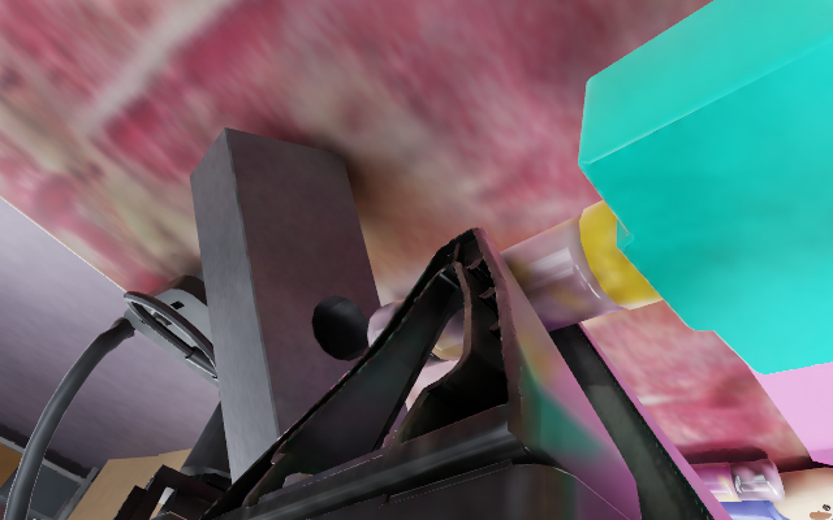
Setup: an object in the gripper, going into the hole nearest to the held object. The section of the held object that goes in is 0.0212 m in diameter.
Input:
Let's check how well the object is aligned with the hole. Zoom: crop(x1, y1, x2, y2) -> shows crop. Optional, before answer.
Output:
crop(280, 60, 740, 520)
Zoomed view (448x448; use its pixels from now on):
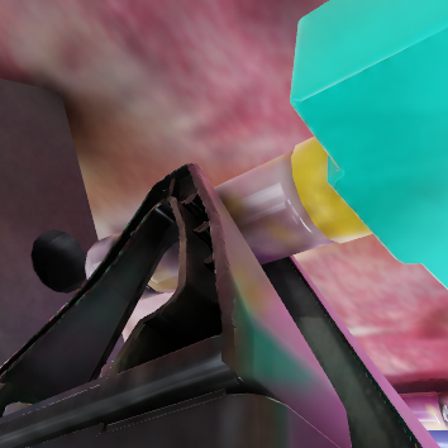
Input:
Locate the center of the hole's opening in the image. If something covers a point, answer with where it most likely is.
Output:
(60, 260)
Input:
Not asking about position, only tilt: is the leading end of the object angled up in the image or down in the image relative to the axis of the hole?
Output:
Up
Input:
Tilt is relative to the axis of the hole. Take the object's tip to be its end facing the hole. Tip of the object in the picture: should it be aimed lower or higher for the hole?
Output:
lower
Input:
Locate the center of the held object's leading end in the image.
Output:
(110, 274)
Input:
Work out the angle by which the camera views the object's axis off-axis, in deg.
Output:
42.1°
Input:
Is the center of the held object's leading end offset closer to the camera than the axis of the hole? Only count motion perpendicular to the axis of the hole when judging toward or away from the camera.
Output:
Yes
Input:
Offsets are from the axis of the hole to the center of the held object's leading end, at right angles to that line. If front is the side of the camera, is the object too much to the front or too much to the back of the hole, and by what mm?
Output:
Too much to the front, 6.9 mm.
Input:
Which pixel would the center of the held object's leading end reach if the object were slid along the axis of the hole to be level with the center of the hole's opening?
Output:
(61, 298)
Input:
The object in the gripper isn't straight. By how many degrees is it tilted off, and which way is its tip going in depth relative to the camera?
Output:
2.1°, tip away from the camera
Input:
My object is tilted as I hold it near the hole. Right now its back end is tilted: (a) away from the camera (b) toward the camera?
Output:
b
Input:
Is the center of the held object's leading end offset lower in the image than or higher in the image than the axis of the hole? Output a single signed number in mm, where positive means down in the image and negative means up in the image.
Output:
11.2
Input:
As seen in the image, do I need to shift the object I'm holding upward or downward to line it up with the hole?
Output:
upward
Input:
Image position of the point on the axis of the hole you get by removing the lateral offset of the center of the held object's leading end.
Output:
(107, 233)
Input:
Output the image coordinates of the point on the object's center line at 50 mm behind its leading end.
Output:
(250, 219)
